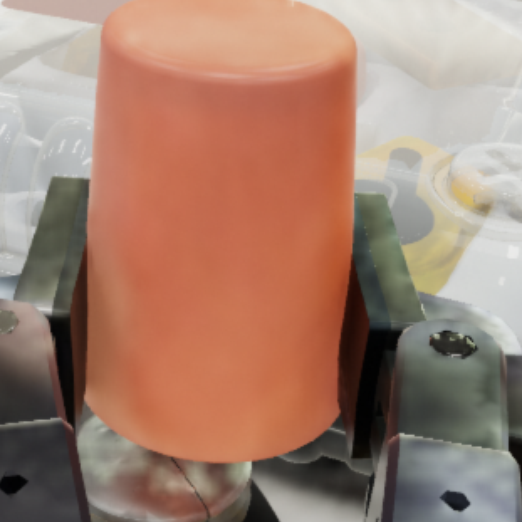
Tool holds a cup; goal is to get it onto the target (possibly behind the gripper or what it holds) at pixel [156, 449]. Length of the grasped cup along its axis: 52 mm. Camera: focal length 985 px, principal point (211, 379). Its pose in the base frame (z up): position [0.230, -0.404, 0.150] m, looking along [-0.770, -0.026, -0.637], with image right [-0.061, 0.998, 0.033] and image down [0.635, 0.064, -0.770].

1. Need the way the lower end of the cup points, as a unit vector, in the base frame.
[0.02, 0.00, -1.00]

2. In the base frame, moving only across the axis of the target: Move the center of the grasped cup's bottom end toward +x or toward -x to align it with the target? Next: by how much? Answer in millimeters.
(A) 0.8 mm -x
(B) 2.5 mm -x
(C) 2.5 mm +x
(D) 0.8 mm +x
D

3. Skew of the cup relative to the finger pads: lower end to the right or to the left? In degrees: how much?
Right, 1°

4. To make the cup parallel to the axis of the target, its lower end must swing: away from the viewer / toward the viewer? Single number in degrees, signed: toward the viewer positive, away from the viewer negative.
-1

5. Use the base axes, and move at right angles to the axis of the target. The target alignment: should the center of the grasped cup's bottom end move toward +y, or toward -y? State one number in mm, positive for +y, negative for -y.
-8.4

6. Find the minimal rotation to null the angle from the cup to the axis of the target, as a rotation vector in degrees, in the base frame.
[0, 1, 0]

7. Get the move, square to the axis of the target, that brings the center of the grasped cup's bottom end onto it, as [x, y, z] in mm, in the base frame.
[0.8, -8.4, 0.0]

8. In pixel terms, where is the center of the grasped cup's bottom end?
(212, 373)

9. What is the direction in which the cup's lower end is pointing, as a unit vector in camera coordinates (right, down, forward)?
[-0.04, 0.78, 0.62]

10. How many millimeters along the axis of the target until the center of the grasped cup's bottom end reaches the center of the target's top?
15.8 mm

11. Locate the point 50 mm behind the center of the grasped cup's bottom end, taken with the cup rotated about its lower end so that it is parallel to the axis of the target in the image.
(226, 45)

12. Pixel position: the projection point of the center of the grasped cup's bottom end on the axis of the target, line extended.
(155, 373)

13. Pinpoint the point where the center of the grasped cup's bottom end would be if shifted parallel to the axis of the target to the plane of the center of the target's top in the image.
(208, 449)
